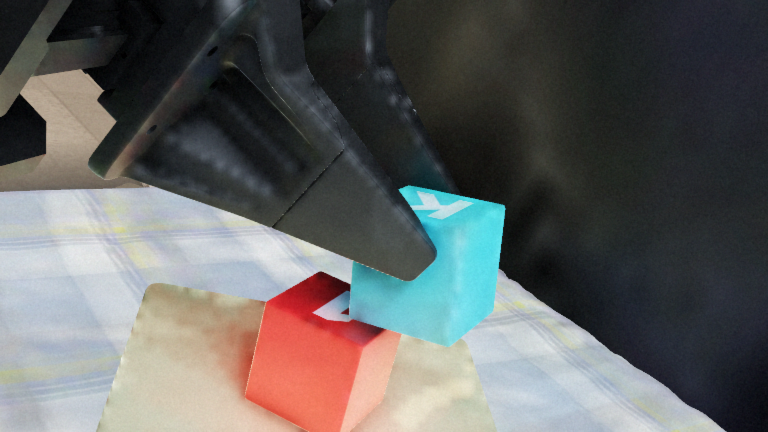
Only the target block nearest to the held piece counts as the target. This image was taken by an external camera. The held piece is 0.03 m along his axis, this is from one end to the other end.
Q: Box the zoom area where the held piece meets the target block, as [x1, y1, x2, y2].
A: [250, 12, 670, 432]
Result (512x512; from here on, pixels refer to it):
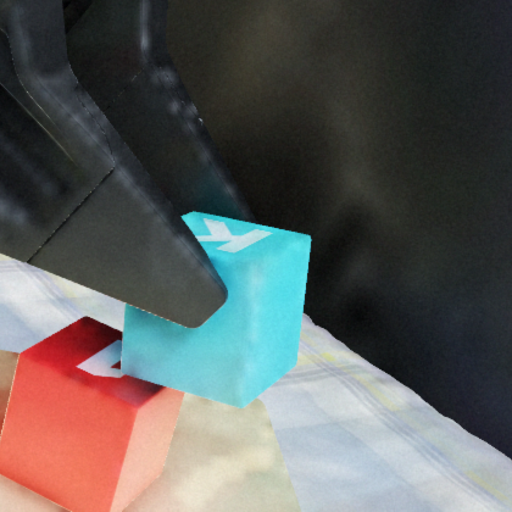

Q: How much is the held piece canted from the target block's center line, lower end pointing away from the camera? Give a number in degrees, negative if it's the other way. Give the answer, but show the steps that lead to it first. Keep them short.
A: If it were straight, the held piece would be seen about 64° from end-on
It's seen about 67° from end-on
Its top leans 67 - 64 = 3° farther from the camera, so its lower end points closer to the camera
So: -3

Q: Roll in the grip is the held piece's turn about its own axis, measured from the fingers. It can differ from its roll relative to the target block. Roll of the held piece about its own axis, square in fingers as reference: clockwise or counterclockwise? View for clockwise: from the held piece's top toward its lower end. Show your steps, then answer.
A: Across its lower end, its midline runs from (152, 353) to (271, 387)
Square in the fingers, that would run from (147, 357) to (275, 383)
So it's rolled about 10° clockwise
So: Clockwise

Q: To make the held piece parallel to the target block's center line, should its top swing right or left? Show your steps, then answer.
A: Lower end at (210, 370)
30 mm back along its center line: (222, 237)
If it were straight, that would be at (247, 244)
The difference has a component of 25.9 px left
At about 4.81 px/mm, that's 25.9 / 4.81 = 5.4 mm
Its top leans asin(5.4 / 30) = 10° that way, so its lower end points right
So: Right

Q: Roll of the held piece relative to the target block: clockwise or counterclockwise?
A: Clockwise

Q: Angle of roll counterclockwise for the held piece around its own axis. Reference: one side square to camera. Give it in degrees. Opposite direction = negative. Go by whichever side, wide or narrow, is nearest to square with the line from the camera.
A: -25

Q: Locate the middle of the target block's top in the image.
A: (109, 357)

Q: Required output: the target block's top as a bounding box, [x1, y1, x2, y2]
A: [16, 313, 195, 409]

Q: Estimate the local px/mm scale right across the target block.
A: 4.6

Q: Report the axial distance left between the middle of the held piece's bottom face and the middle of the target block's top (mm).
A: 4.0 mm

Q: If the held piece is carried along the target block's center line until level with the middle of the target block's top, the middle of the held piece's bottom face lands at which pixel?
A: (205, 386)
